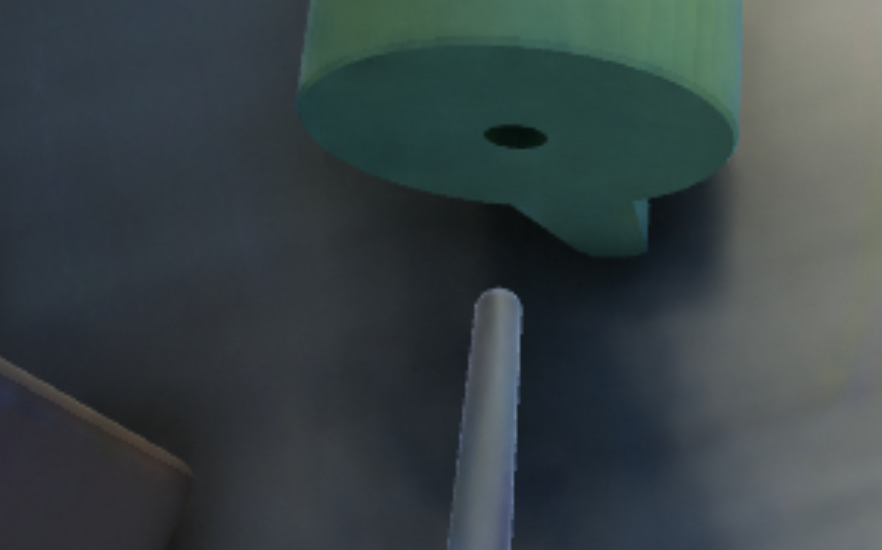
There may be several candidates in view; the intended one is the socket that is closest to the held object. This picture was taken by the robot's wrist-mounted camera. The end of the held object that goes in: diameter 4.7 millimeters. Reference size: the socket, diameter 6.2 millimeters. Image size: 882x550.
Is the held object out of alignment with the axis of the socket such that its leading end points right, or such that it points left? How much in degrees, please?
0.2° left

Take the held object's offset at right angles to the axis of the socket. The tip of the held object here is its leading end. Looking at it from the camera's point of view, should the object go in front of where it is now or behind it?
behind

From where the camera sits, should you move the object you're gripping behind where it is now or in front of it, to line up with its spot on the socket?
Behind

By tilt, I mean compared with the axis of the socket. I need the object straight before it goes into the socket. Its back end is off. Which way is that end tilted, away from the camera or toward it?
Toward the camera.
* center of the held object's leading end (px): (499, 291)
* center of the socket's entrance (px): (515, 137)
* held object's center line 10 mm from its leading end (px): (491, 399)
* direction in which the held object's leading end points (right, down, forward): [0.07, -0.86, 0.50]
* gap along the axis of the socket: 18.0 mm
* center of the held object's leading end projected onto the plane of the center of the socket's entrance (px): (515, 100)
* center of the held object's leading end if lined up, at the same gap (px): (500, 317)
